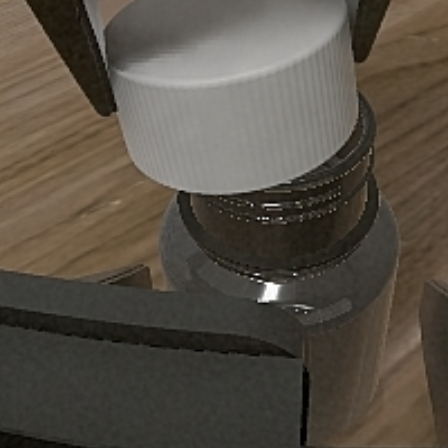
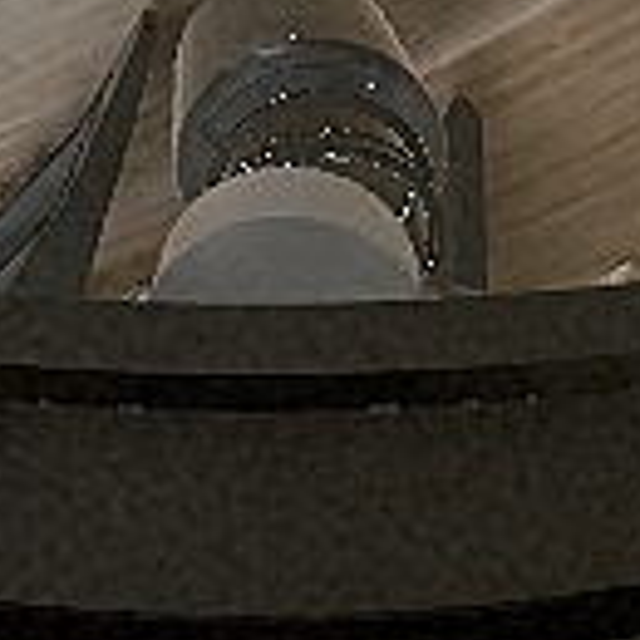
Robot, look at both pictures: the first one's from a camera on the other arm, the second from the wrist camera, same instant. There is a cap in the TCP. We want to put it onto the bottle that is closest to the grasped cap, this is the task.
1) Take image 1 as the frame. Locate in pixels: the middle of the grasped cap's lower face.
(241, 118)
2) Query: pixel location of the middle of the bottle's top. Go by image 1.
(277, 116)
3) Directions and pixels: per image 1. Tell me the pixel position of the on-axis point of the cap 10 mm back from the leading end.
(230, 64)
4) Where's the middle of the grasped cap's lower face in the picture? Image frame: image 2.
(288, 283)
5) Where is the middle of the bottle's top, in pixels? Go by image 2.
(333, 248)
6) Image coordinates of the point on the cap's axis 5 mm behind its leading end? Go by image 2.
(287, 298)
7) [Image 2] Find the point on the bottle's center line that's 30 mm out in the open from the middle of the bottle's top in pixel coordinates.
(364, 362)
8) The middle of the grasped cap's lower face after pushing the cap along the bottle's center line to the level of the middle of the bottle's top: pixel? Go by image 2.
(286, 270)
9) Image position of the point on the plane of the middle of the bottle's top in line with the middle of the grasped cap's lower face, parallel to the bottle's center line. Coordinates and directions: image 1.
(242, 136)
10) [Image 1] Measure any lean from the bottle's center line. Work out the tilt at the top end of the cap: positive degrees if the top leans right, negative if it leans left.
-7.7°
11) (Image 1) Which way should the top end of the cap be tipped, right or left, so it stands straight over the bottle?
It should be tipped right.
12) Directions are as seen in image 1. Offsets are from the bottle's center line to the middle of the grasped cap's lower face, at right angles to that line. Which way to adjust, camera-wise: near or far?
Far.
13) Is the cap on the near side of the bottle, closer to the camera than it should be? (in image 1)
Yes
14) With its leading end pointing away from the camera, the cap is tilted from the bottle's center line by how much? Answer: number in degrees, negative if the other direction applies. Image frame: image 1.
-4.3
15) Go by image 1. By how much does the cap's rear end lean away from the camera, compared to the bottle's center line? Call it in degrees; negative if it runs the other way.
4.3
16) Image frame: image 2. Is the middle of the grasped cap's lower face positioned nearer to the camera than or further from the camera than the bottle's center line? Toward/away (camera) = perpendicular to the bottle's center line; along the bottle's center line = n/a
Further
